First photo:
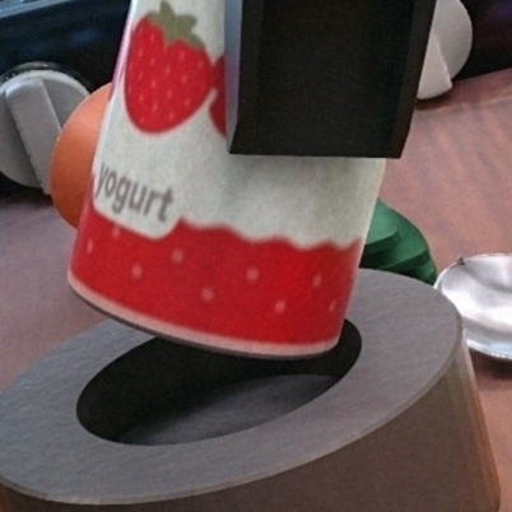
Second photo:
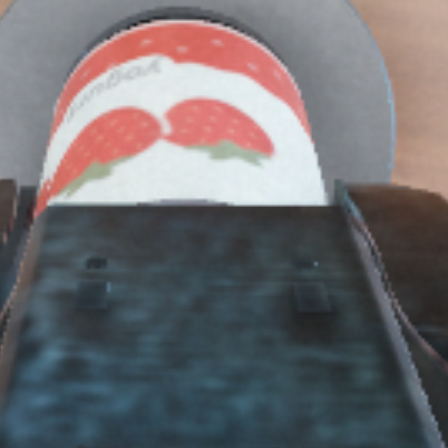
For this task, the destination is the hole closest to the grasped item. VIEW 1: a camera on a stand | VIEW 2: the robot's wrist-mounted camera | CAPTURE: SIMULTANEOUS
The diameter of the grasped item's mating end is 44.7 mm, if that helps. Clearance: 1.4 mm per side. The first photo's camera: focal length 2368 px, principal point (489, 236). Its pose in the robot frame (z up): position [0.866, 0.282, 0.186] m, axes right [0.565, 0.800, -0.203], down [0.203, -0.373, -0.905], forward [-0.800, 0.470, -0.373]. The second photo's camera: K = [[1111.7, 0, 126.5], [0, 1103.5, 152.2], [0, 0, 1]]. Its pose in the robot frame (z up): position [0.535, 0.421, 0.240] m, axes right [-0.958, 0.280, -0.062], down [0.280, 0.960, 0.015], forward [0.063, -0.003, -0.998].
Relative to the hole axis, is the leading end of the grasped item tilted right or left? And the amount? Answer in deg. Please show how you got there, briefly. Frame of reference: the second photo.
Leading end at (179, 132)
20 mm back along its center line: (180, 191)
If it were straight, that would be at (177, 132)
The difference has a component of 2.5 px right
At about 6.22 px/mm, that's 2.5 / 6.22 = 0.4 mm
Its tail end leans asin(0.4 / 20) = 1° that way, so its leading end points left
So: left, 1 degree

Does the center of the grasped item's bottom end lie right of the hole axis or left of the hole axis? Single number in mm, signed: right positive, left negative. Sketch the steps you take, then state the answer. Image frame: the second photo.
Leading end at (179, 132), hole at (178, 132)
Gap along the axis ≈ 11.0 mm
Pushed straight in, it lands at (180, 133)
Its miss has a component of 1.9 px right
Scale that way ≈ 5.33 px/mm
Offset = 1.9 / 5.33 = 0.4 mm
So: 0.4

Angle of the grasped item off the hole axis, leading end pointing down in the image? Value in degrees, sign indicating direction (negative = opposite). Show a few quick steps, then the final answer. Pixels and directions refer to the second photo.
Leading end at (179, 132)
20 mm back along its center line: (180, 191)
If it were straight, that would be at (177, 132)
The difference has a component of 59.1 px down in the image
At about 6.16 px/mm, that's 59.1 / 6.16 = 9.6 mm
Its tail end leans asin(9.6 / 20) = 29° that way, so its leading end points up in the image
So: -29
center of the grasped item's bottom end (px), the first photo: (202, 311)
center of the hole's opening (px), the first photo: (219, 373)
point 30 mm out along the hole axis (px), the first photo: (172, 205)
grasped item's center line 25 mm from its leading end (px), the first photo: (239, 164)
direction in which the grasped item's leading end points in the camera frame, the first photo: [-0.26, 0.94, 0.20]
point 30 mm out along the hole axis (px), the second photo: (175, 131)
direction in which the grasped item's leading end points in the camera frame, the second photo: [0.03, -0.49, 0.87]
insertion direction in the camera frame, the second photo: [0.06, -0.01, 1.00]
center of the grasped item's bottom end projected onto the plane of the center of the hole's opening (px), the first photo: (219, 372)
